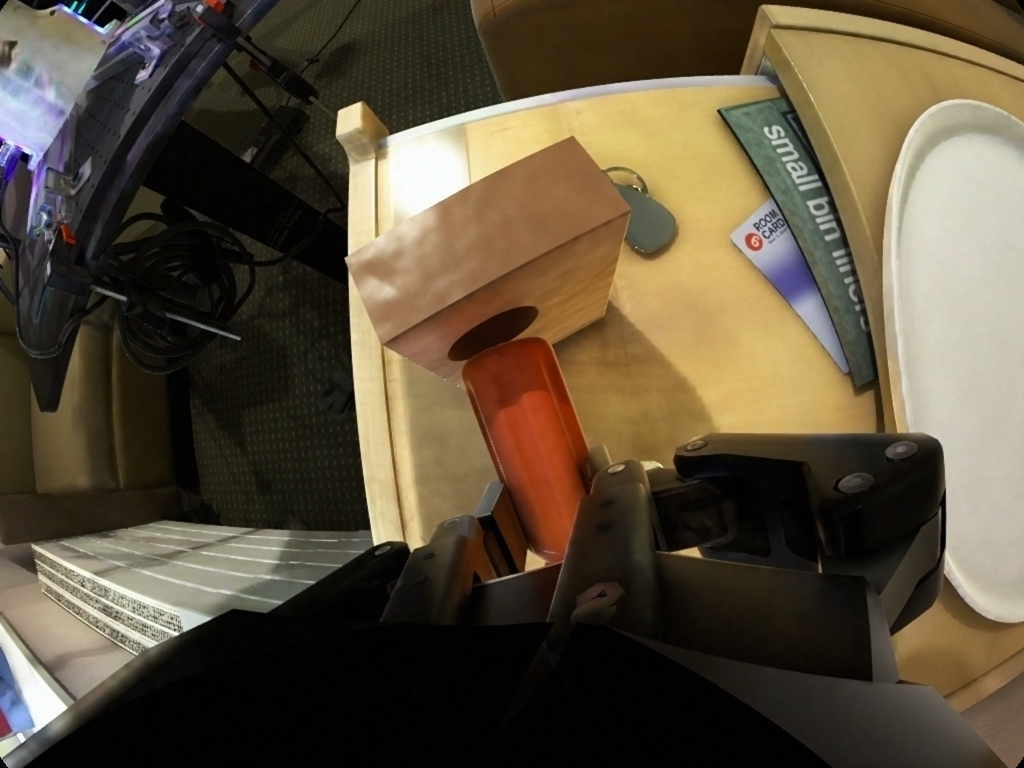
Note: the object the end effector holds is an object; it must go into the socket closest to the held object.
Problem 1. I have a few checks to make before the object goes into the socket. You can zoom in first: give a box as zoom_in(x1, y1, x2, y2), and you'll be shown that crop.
zoom_in(360, 260, 740, 640)
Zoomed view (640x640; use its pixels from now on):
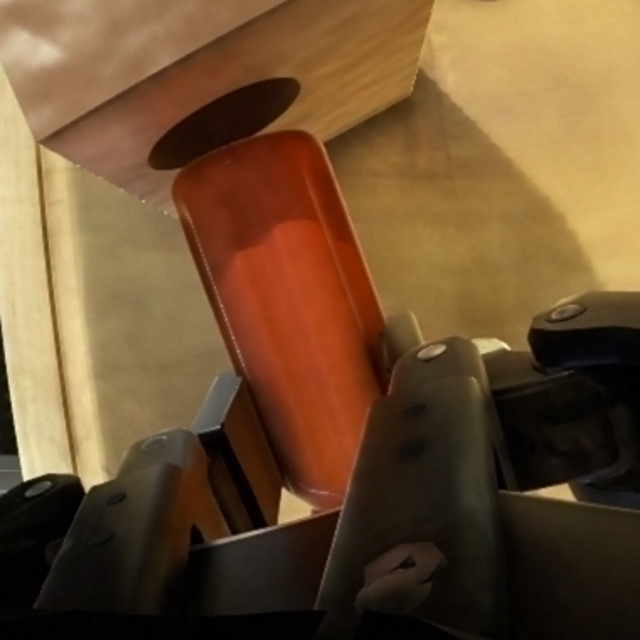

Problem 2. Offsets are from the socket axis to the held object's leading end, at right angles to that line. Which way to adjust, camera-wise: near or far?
Near.

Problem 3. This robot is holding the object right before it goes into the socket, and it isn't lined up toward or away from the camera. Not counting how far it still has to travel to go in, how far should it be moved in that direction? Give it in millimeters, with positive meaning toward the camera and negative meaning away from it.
+3.3 mm

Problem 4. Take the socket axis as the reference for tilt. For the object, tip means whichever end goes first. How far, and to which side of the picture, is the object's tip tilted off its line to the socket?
9° to the right

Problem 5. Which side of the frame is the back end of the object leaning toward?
Left

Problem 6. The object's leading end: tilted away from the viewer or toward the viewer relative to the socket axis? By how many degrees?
Toward, 6 degrees

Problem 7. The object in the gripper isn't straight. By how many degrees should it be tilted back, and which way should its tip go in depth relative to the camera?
6°, tip away from the camera

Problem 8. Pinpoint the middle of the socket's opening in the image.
(225, 126)

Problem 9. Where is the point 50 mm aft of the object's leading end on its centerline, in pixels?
(327, 398)

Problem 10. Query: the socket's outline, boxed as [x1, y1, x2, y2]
[147, 77, 301, 170]

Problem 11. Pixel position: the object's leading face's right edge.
(306, 126)

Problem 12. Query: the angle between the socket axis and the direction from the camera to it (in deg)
73 degrees

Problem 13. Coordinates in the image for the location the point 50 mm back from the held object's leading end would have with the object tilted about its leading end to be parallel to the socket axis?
(366, 385)

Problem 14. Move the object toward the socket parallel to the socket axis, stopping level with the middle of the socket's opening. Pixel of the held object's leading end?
(228, 130)
